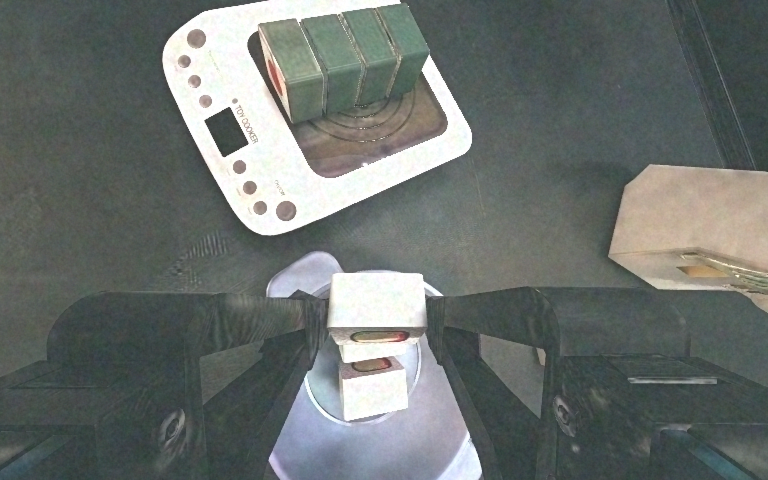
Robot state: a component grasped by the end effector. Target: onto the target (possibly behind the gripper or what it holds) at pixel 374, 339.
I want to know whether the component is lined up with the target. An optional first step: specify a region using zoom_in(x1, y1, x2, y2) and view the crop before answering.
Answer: zoom_in(270, 240, 460, 430)
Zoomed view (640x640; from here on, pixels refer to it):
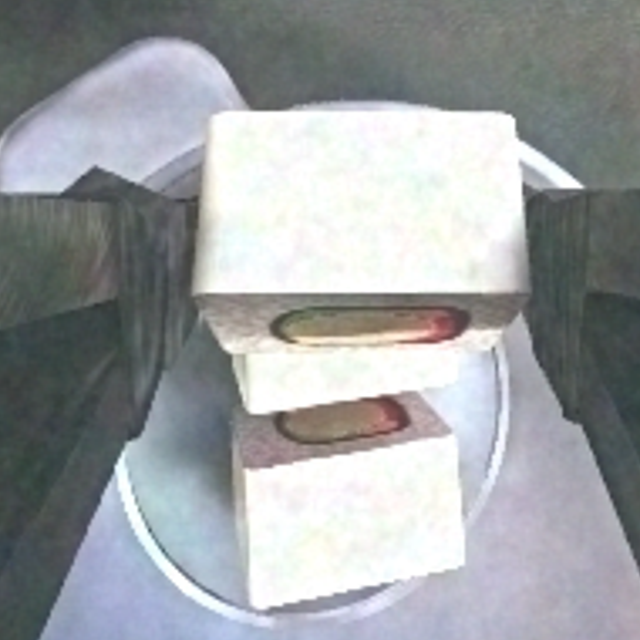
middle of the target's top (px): [351, 334]
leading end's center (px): [358, 365]
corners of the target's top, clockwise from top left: [243, 283], [444, 258], [455, 384], [251, 418]
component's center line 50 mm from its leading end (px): [367, 292]
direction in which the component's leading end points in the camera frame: [-0.04, 0.52, 0.85]
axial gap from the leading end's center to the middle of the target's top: 11 mm
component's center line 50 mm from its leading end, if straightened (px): [464, 484]
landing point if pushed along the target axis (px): [344, 349]

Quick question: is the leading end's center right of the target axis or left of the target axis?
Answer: left

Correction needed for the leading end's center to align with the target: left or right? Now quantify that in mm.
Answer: right, 1 mm

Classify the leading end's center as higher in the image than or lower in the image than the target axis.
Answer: lower

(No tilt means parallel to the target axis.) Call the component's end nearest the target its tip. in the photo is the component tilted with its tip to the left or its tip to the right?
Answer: right

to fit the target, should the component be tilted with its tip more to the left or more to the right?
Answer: left

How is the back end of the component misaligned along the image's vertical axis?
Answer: Tilted up

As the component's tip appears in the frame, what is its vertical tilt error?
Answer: Tip tilted down
